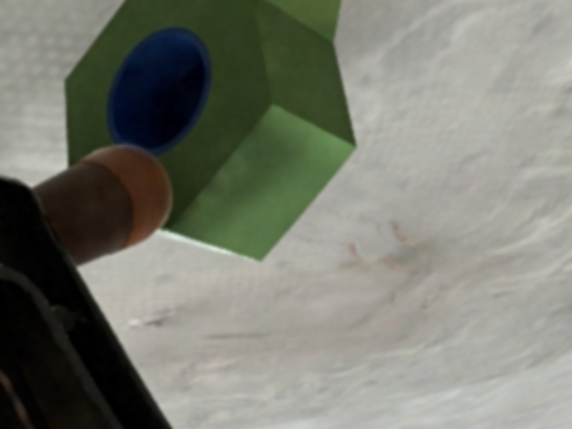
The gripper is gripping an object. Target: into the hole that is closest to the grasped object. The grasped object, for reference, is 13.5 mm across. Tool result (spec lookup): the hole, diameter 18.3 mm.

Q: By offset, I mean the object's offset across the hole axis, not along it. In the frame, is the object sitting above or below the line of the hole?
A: Below

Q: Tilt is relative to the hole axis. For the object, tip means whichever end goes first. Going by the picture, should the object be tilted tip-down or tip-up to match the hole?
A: tip-down

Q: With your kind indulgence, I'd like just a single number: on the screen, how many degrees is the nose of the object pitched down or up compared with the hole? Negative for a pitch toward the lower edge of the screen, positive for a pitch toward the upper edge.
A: +25°

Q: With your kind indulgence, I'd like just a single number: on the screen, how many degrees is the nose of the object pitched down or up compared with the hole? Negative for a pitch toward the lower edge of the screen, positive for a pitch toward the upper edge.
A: +25°

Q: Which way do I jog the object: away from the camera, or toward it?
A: away

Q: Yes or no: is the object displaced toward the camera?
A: Yes

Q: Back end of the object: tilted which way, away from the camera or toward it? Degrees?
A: Toward the camera, 20°

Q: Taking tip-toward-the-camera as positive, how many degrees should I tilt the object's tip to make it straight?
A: 20 degrees

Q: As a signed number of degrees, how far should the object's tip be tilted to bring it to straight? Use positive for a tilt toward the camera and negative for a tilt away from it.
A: +20°
